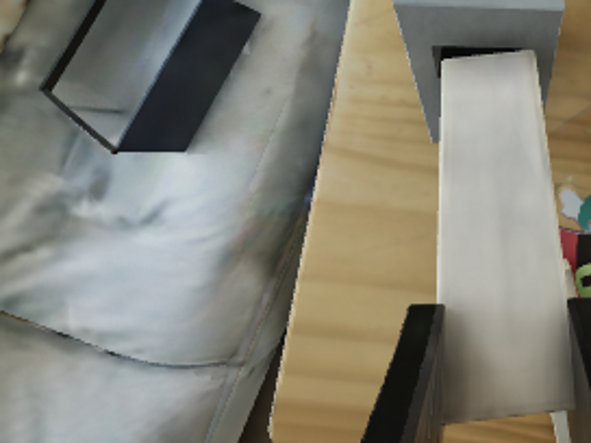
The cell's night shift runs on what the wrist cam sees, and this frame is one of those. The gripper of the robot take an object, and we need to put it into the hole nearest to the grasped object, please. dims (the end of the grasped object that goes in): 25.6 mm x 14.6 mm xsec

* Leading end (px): [491, 67]
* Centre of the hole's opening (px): [478, 63]
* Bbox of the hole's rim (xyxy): [430, 45, 524, 79]
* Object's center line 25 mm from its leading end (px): [495, 149]
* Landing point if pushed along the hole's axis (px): [491, 58]

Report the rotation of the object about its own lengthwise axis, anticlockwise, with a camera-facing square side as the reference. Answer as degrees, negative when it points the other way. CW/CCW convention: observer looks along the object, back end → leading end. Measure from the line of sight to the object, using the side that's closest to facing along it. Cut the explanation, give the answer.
5

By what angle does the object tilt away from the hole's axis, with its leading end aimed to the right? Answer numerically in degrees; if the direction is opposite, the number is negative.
-5

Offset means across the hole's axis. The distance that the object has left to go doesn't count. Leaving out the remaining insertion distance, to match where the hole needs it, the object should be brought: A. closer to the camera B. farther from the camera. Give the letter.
B

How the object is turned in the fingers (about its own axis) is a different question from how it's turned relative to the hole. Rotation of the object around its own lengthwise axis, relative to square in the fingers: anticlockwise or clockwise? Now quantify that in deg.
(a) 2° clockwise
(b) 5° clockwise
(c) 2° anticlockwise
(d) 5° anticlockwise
d

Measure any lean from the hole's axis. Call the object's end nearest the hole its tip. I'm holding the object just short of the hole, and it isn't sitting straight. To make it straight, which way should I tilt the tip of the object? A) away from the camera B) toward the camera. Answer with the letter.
A

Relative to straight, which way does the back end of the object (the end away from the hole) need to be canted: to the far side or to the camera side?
Camera side
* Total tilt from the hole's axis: 6°
